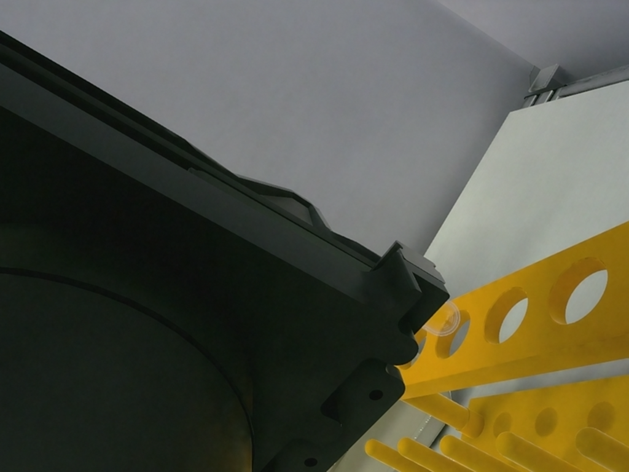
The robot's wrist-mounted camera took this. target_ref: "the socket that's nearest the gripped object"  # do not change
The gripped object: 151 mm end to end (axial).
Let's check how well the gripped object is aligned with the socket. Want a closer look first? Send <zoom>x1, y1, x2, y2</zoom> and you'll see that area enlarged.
<zoom>410, 280, 510, 380</zoom>
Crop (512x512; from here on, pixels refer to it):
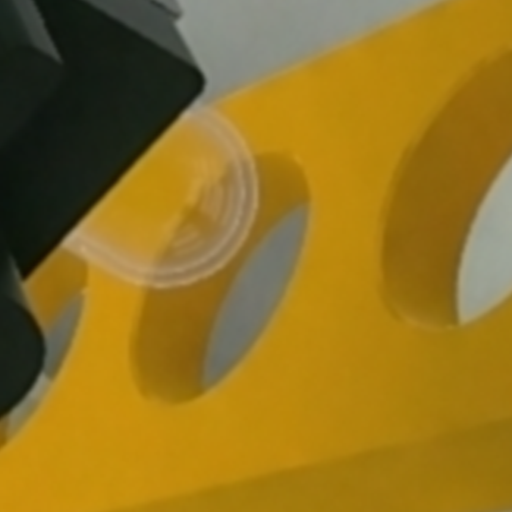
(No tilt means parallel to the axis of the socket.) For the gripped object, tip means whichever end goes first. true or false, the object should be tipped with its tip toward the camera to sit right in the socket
true
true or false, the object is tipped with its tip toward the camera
false
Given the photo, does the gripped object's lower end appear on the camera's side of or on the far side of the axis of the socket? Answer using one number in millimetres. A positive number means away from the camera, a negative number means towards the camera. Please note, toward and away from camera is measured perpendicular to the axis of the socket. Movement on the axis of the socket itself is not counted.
-5
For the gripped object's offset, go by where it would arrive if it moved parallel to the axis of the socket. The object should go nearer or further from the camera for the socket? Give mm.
Further, 5 mm.
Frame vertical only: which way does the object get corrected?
Toward the bottom
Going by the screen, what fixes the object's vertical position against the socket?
Bring it lower
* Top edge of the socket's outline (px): (284, 151)
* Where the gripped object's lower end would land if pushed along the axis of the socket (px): (262, 247)
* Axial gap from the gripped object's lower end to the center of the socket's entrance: 3 mm
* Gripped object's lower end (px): (226, 227)
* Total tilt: 12°
